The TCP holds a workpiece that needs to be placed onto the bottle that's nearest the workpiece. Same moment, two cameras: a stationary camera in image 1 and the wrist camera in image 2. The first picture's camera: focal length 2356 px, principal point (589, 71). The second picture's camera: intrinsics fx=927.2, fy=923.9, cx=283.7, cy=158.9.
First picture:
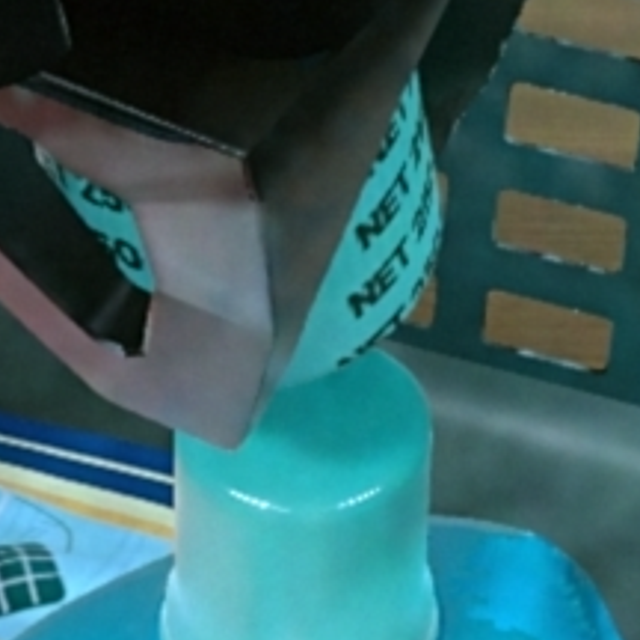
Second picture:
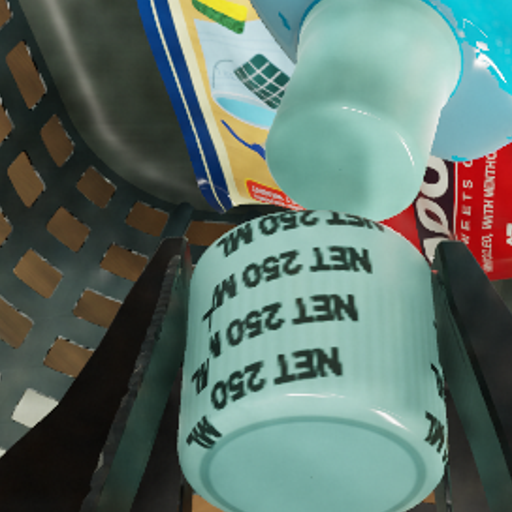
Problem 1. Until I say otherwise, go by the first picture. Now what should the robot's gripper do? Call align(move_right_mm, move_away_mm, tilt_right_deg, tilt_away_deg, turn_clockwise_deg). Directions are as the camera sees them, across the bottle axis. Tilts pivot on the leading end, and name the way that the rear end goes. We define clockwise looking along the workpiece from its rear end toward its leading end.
align(4.3, -2.3, 8, 12, 0)
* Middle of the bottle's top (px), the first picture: (304, 413)
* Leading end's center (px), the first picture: (259, 246)
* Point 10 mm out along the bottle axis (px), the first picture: (305, 335)
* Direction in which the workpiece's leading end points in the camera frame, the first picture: [0.03, 0.66, 0.75]
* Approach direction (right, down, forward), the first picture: [-0.09, 0.80, 0.59]
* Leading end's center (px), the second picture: (312, 286)
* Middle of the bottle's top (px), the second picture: (340, 170)
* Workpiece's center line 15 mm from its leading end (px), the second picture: (312, 379)
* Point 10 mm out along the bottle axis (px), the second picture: (324, 216)
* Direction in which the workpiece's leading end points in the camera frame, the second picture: [0.02, -0.68, 0.73]
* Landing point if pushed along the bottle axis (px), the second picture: (342, 193)
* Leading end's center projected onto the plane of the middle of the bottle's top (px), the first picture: (258, 396)
